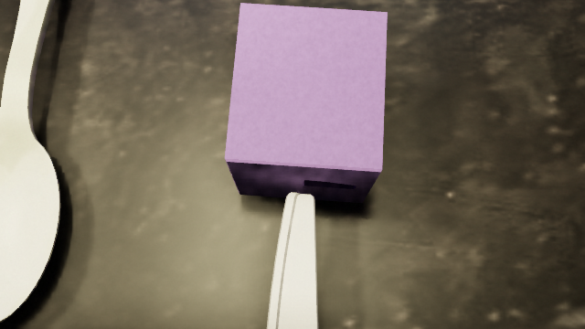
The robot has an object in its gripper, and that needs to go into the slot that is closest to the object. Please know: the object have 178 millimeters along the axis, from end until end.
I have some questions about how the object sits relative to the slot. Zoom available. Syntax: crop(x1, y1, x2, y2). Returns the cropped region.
crop(210, 109, 430, 329)
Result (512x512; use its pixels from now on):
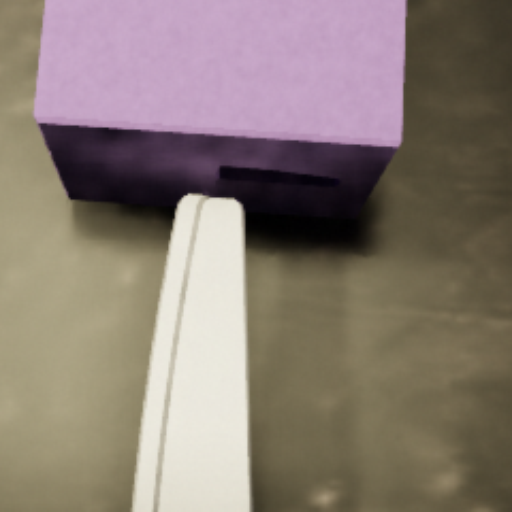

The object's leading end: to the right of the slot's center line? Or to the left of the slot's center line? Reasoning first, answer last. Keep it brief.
Leading end at x=211, y=198, slot at x=278, y=176
Gap along the axis ≈ 2.6 mm
Pushed straight in, it lands at x=212, y=175
Its miss has a component of 65.1 px to the left
Scale that way ≈ 9.34 px/mm
Offset = 65.1 / 9.34 = 7.0 mm
=> Left
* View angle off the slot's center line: 77 deg
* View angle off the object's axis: 78 deg
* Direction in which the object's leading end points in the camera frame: [0.07, -0.96, 0.26]
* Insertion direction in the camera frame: [0.07, -0.96, 0.25]
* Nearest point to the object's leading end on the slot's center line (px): x=276, y=200
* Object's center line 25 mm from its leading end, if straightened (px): x=195, y=435
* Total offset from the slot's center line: 7.1 mm
